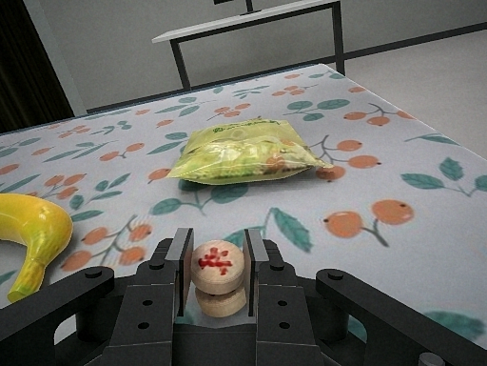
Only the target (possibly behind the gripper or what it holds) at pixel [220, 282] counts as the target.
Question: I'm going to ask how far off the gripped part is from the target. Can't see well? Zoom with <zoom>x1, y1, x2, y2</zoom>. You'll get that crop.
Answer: <zoom>170, 230, 270, 330</zoom>
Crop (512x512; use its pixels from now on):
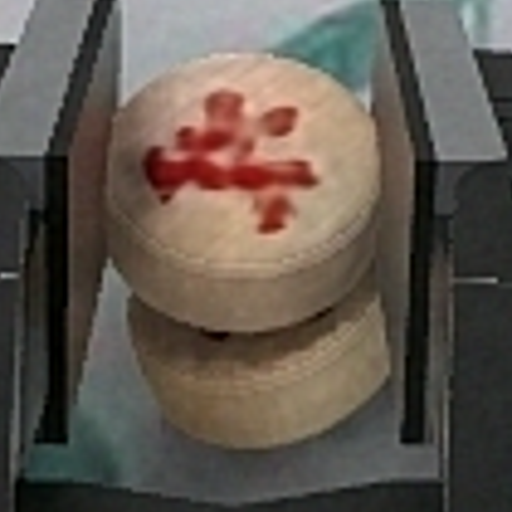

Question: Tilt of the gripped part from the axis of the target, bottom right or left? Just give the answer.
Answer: Left

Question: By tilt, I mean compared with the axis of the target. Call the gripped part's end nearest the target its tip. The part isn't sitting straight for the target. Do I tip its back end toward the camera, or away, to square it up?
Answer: Away

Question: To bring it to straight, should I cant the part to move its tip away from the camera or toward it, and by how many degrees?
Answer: Tip toward the camera, 11.3°
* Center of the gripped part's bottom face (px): (242, 222)
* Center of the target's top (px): (256, 272)
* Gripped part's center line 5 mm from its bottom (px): (243, 184)
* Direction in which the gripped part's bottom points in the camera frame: [-0.06, 0.81, 0.58]
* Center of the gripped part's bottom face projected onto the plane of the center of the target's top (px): (259, 273)
